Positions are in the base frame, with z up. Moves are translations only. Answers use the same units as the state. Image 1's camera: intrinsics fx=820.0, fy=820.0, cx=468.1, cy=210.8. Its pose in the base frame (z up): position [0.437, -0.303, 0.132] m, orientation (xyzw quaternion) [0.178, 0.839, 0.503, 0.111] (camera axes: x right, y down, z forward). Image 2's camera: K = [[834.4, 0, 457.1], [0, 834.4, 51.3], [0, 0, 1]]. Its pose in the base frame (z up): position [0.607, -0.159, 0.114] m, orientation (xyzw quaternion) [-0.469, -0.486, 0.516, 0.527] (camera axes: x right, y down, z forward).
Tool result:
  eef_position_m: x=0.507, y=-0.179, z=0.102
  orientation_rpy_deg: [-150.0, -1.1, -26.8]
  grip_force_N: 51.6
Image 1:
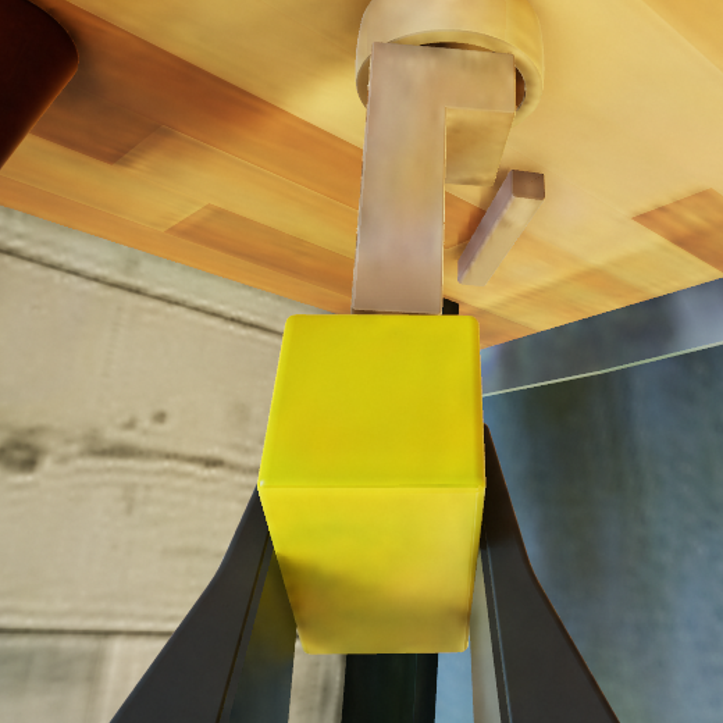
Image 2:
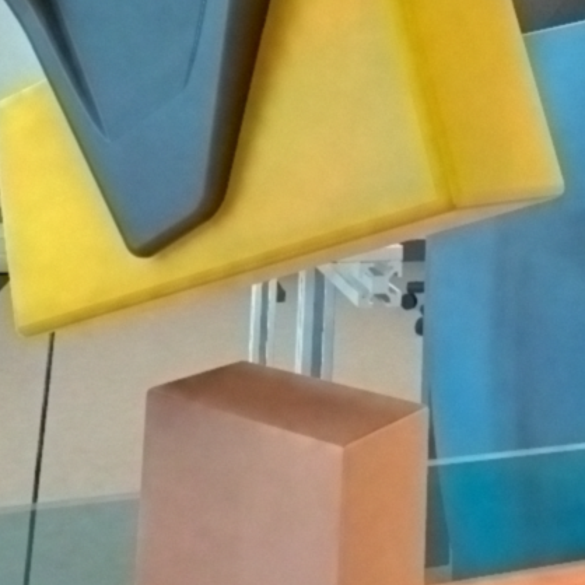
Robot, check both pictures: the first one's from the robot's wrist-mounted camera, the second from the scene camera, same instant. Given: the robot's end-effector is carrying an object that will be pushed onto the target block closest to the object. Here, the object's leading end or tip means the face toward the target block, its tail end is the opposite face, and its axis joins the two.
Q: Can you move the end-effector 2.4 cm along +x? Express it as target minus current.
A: x=0.024, y=0.000, z=0.000

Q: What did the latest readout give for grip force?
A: 51.6 N

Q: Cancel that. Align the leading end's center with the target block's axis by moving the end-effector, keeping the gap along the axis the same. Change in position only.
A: x=0.000, y=0.000, z=0.000
